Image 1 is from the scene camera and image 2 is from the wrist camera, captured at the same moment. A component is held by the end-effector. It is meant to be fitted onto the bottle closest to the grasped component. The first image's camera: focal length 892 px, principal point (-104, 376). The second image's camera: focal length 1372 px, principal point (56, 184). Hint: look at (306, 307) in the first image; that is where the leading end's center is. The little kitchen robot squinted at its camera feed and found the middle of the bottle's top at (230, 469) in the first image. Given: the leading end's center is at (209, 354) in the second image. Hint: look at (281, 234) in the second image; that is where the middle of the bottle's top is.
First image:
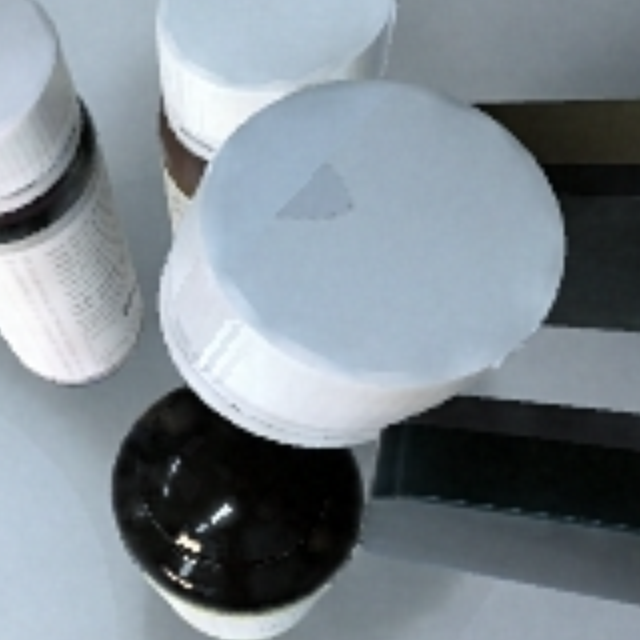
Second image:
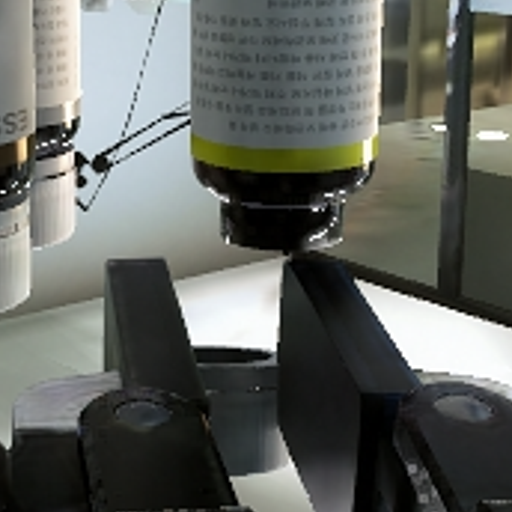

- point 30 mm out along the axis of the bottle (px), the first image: (224, 359)
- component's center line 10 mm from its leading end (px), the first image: (355, 249)
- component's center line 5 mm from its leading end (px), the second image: (209, 393)
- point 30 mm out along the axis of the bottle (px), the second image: (277, 446)
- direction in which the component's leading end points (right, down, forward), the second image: [0.00, -1.00, -0.01]
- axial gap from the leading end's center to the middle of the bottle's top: 15 mm
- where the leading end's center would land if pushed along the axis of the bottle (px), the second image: (210, 245)
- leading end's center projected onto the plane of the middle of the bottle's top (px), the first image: (295, 370)

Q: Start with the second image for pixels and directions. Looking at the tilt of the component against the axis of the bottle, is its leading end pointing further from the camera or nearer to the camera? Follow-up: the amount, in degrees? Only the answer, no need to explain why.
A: 13° further

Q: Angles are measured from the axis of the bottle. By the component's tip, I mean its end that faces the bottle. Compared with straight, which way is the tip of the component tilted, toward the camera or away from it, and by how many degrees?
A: Away from the camera, 13°

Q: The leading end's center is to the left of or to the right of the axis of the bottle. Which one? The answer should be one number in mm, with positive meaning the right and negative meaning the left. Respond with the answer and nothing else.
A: -9

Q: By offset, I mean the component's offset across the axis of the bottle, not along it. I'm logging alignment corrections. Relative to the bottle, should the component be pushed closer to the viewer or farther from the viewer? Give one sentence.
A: It should be pushed farther from the viewer.

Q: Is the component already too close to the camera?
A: Yes

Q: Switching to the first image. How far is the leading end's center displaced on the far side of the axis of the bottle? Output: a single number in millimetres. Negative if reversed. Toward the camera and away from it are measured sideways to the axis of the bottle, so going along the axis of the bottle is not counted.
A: 10
